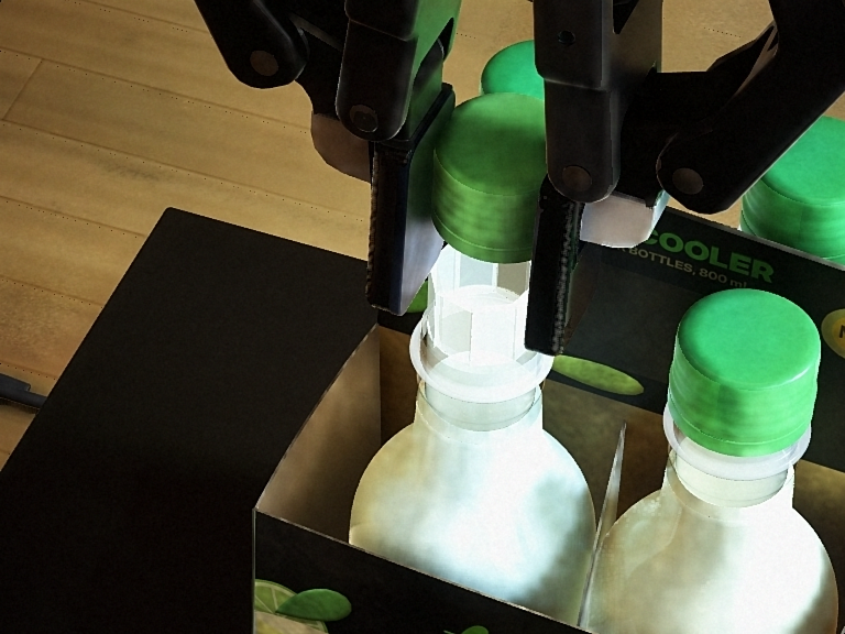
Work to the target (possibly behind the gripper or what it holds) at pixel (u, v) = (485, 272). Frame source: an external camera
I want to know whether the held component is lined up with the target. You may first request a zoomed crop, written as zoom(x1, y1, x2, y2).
zoom(420, 100, 670, 350)
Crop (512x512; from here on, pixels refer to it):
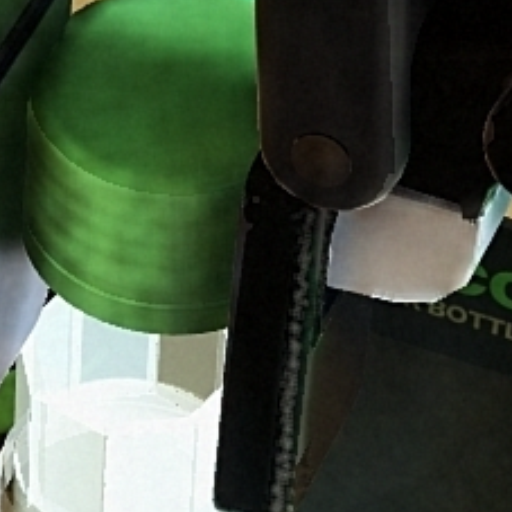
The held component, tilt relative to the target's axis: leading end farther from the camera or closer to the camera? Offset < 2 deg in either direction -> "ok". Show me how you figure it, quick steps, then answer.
If it were straight, the held component would be seen about 47° from end-on
It's seen about 43° from end-on
Its tail end leans 47 - 43 = 4° closer to the camera, so its leading end points farther from the camera
Answer: farther
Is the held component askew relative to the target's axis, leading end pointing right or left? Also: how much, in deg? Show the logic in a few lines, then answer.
Leading end at (171, 224)
10 mm back along its center line: (175, 143)
If it were straight, that would be at (176, 138)
The difference has a component of 1.3 px left
At about 11.86 px/mm, that's 1.3 / 11.86 = 0.1 mm
Its tail end leans asin(0.1 / 10) = 1° that way, so its leading end points right
Answer: 1 deg right
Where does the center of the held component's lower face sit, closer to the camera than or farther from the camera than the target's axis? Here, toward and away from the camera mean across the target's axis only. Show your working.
Leading end at (171, 224), target at (134, 353)
Gap along the axis ≈ 14.7 mm
Pushed straight on, it lands at (165, 347)
Its miss has a component of 7.9 px farther from the camera
Scale that way ≈ 8.04 px/mm
Offset = 7.9 / 8.04 = 1.0 mm
Answer: farther
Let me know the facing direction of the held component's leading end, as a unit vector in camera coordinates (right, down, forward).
[-0.01, 0.66, 0.75]
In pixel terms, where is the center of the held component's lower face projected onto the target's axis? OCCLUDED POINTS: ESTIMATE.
(140, 231)
